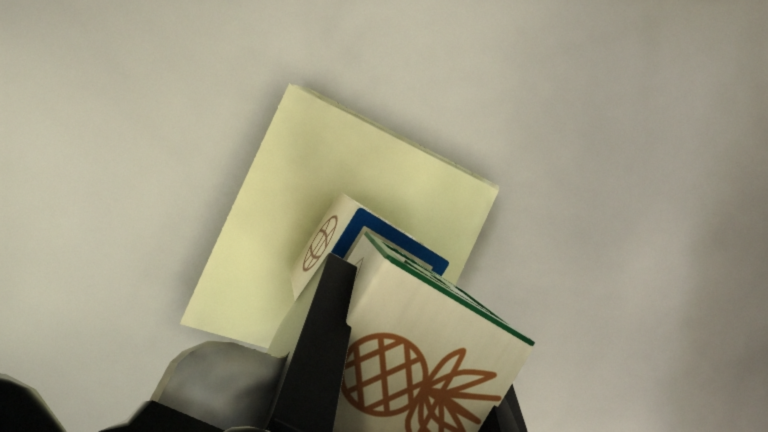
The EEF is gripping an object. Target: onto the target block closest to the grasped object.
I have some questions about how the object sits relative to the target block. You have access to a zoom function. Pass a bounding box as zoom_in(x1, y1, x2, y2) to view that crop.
zoom_in(240, 132, 540, 432)
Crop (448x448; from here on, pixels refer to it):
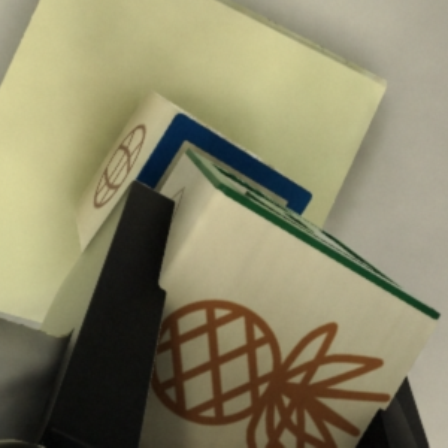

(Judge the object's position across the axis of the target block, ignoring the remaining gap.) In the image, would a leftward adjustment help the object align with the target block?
No

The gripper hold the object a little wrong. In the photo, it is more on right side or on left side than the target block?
Left side

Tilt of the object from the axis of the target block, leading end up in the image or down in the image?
Down

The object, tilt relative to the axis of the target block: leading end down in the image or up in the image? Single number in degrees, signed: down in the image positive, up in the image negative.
6

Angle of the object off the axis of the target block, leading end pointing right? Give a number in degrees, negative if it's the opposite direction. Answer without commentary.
6

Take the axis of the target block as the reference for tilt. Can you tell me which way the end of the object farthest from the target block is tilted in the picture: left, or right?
Left

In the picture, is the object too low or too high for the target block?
It's too low in the picture.

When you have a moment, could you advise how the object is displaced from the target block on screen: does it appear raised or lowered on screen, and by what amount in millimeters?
Lowered, 4.0 mm
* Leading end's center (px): (217,277)
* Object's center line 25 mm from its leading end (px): (254,353)
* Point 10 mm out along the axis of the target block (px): (221,250)
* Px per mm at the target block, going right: 5.7
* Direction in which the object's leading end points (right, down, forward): [-0.16, -0.09, 0.98]
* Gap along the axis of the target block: 10.8 mm
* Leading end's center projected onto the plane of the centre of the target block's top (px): (199,250)
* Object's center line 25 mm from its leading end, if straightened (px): (278,371)
